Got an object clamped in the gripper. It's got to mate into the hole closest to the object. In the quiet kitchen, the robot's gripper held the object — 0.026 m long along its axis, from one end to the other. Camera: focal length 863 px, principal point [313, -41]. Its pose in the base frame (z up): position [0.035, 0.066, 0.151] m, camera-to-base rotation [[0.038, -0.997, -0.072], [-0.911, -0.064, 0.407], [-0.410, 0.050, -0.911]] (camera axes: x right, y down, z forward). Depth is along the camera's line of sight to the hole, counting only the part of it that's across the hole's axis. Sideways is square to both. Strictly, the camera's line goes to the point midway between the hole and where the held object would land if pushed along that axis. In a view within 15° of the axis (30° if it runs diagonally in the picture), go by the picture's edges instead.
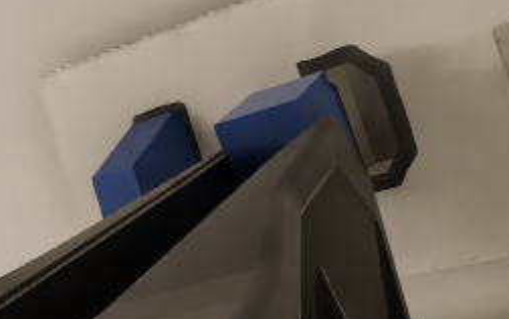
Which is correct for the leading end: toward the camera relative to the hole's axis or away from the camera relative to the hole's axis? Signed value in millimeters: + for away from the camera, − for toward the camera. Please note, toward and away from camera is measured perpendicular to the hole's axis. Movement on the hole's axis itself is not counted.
3.8
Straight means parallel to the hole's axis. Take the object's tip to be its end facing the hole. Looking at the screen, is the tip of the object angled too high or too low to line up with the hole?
Too high
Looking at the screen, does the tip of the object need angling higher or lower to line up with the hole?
Lower
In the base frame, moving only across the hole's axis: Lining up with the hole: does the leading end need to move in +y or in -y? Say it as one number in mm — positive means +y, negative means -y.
-3.9
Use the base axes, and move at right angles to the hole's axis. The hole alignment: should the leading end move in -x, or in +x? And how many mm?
1.1 mm +x
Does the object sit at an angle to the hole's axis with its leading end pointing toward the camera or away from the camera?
Away
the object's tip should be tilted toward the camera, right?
yes
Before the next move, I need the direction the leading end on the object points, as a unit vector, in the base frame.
[0.04, 0.18, -0.98]
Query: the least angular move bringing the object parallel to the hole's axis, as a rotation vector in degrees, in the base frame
[-11, 3, 0]
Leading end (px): [326, 129]
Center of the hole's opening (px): [359, 119]
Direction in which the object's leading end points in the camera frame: [0.24, -0.11, 0.97]
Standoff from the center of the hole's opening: 4.3 mm
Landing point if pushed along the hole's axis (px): [336, 123]
